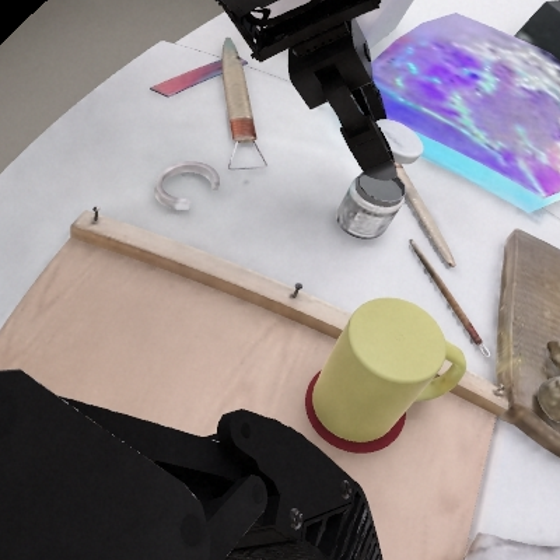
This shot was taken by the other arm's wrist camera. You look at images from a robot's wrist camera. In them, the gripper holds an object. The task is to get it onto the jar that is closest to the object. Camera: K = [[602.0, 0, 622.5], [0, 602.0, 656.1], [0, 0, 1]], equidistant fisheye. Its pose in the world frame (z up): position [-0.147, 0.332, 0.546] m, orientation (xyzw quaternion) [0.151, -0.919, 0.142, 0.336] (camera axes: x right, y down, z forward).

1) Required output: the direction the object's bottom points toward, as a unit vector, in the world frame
[0.11, 0.08, -0.99]
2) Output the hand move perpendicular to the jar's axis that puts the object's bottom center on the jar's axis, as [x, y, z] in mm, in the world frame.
[-16.6, 17.8, 0.0]
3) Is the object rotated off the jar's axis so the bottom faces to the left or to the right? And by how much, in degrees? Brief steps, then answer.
Bottom at (392,144)
10 mm back along its center line: (398,137)
If it were straight, that would be at (397,137)
The difference has a component of 1.2 px to the right
At about 0.99 px/mm, that's 1.2 / 0.99 = 1.2 mm
Its top leans asin(1.2 / 10) = 7° that way, so its bottom points to the left
So: 7° left
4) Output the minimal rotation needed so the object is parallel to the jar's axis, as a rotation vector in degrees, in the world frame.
[-5, 6, 0]
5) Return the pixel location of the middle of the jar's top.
(382,184)
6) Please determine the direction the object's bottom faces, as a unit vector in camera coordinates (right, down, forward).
[-0.75, 0.20, 0.63]
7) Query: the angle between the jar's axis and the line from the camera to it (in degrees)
54
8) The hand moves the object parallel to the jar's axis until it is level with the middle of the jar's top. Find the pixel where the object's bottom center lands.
(377,169)
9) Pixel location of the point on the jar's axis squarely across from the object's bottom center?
(397,160)
